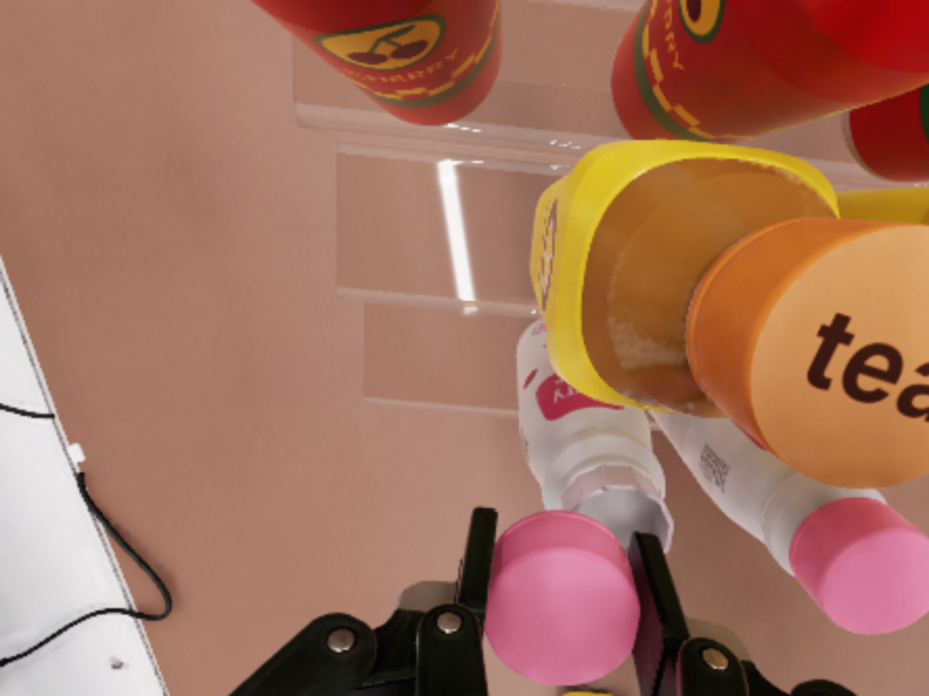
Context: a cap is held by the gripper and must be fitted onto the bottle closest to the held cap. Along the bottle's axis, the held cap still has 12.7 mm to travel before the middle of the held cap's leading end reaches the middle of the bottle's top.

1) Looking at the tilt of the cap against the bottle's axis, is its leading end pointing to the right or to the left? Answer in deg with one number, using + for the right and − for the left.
1.7
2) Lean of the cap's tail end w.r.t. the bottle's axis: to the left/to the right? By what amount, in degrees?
1.7° left
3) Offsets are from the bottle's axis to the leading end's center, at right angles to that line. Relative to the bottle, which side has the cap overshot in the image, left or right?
Left
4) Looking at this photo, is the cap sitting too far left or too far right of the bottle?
It's sitting too far left.
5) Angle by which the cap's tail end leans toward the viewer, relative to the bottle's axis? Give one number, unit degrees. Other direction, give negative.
4.0
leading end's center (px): (557, 572)
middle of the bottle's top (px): (618, 533)
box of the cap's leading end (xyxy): [487, 507, 629, 633]
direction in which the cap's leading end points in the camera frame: [0.03, -0.21, 0.98]
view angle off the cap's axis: 35.7°
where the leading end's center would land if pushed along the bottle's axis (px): (553, 543)
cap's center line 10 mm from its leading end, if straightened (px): (561, 598)
